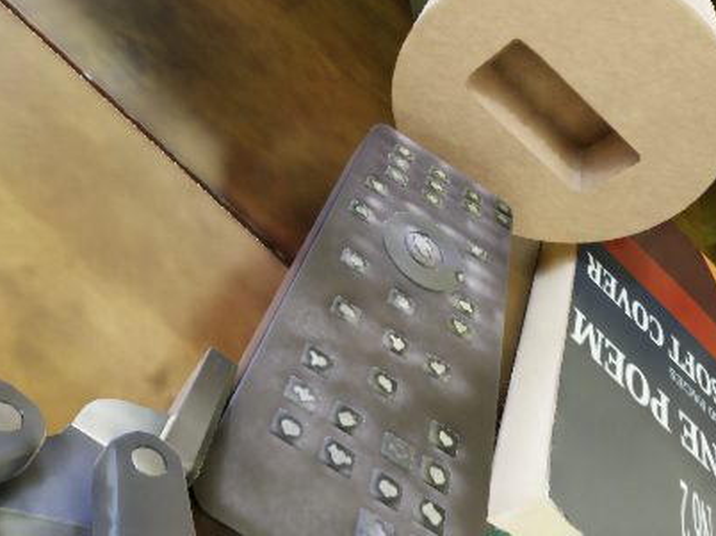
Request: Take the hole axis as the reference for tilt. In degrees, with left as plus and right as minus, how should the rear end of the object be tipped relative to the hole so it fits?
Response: +3°

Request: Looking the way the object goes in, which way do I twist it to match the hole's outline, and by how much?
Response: Clockwise, 11°

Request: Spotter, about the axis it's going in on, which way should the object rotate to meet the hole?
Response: Clockwise

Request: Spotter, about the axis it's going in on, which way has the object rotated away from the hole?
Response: Counterclockwise

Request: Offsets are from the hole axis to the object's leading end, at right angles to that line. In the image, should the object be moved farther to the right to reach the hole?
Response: Yes

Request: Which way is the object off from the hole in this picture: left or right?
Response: left

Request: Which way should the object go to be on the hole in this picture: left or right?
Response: right

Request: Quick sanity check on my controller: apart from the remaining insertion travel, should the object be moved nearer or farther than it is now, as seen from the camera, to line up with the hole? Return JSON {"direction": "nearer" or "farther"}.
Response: {"direction": "nearer"}

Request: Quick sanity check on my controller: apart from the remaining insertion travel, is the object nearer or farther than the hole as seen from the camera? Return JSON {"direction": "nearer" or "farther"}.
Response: {"direction": "farther"}

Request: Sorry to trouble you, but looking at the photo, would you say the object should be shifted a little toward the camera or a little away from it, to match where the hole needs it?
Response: toward

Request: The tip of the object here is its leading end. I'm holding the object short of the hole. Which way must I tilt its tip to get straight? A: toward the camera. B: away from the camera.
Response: A
